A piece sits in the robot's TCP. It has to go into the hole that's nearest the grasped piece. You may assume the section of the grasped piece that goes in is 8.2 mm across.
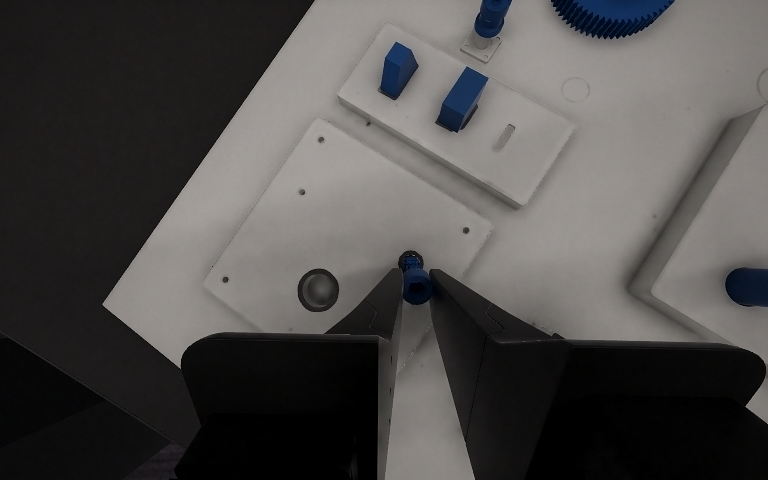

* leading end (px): [411, 264]
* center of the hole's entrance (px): [410, 263]
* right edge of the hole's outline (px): [419, 263]
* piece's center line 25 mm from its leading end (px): [416, 286]
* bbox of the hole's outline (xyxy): [402, 254, 419, 272]
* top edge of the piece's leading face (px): [411, 256]
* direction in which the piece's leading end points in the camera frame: [0.02, -0.27, 0.96]
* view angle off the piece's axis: 21°
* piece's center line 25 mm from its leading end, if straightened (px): [412, 263]
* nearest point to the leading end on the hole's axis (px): [411, 263]
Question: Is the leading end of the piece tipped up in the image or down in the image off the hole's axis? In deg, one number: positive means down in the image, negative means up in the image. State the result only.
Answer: -21
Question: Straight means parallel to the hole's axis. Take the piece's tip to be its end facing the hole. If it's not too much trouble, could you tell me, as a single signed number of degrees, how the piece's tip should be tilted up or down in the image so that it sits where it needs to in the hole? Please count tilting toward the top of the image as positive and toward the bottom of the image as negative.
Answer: -21°
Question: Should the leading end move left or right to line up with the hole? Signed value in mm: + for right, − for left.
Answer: 0.0
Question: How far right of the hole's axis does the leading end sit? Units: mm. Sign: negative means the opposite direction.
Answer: 0.0
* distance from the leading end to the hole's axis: 0.4 mm
